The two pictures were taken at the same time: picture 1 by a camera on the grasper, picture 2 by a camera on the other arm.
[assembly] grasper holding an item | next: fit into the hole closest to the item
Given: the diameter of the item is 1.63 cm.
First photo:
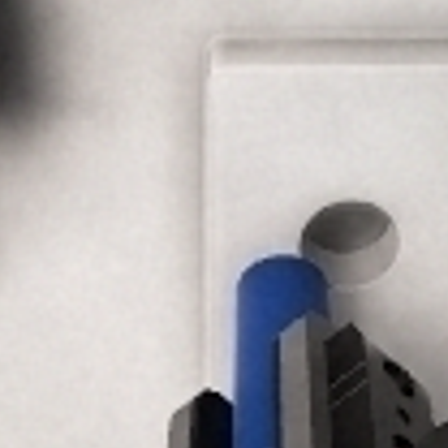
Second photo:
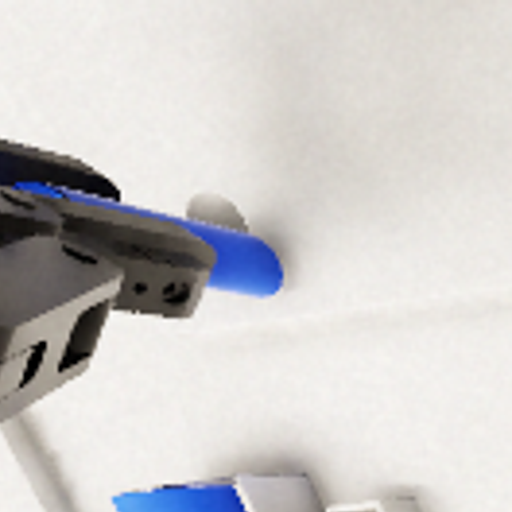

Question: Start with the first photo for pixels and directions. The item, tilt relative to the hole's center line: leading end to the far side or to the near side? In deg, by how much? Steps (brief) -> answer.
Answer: If it were straight, the item would be seen about 29° from end-on
It's seen about 36° from end-on
Its back end leans 36 - 29 = 7° to the far side, so its leading end points to the near side
Answer: 7° to the near side
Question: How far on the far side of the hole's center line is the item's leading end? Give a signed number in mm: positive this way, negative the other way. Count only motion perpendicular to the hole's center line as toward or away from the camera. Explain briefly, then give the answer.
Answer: The first photo: leading end at [282, 292], hole at [349, 246]
The second photo: leading end at [251, 266], hole at [217, 226]
Let g be the gap along the axis, d the offset away from the first photo's camera, and s the offset to the right in the first photo
s ≈ -11.9 mm
In the first photo it looks 6.4 mm out along the axis: 0.46 g + 0.89 d + 0.05 s = 6.4
In the second photo it looks -5.0 mm out along the axis: 0.74 g - 0.62 d + 0.26 s = -5.0
Solving: g = 2.8 mm, d = 6.4 mm
Answer: 6.4
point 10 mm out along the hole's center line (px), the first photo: [352, 273]
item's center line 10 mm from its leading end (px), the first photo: [283, 327]
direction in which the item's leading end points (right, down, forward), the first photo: [0.10, -0.65, 0.75]
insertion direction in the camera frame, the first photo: [0.12, -0.56, 0.82]
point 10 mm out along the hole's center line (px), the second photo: [175, 218]
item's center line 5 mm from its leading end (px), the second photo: [233, 262]
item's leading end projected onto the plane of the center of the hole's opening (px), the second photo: [262, 267]
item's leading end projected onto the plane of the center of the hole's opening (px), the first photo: [281, 284]
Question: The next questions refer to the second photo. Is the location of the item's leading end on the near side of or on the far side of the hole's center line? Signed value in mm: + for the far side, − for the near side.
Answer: -10.5
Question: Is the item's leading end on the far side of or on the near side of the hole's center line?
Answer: near side
